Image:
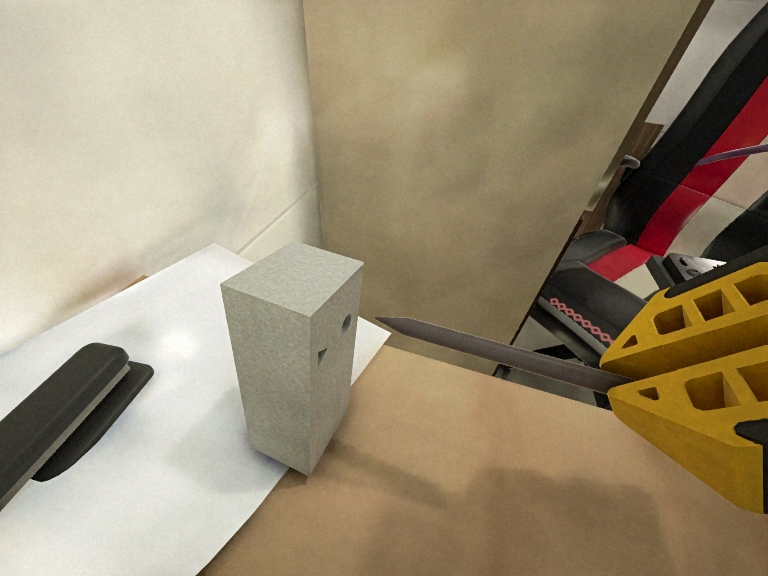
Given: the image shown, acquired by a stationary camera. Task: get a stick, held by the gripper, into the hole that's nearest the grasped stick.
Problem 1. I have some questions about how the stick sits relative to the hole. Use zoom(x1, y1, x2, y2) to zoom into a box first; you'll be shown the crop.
zoom(310, 250, 430, 370)
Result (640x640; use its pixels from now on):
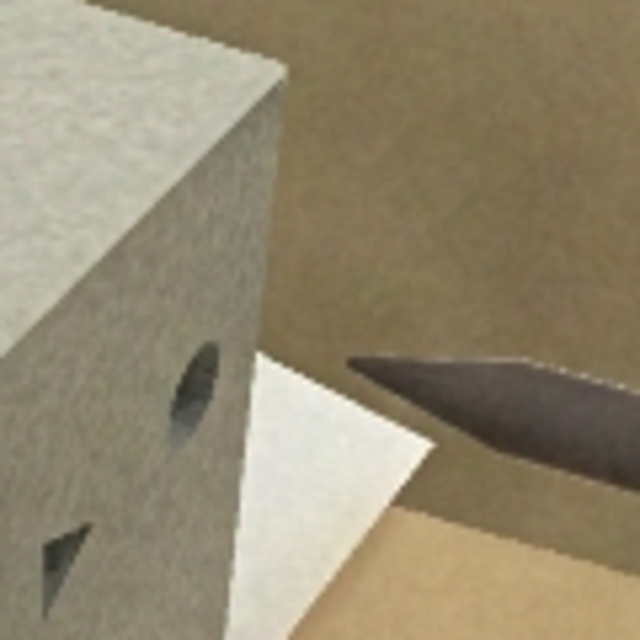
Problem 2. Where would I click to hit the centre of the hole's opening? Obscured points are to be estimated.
(193, 395)
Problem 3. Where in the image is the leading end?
(346, 361)
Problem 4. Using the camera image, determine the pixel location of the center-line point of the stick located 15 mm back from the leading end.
(513, 408)
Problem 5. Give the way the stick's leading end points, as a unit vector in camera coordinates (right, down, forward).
[-0.94, -0.24, 0.26]
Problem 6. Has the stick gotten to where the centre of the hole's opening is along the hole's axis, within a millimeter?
No
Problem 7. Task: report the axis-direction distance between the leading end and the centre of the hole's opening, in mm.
11.5
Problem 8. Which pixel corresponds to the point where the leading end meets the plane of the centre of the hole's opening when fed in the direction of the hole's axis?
(226, 319)
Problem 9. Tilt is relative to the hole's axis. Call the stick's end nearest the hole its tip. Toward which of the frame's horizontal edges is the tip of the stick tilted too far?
Toward the bottom edge
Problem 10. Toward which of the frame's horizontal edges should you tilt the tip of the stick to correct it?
Toward the top edge
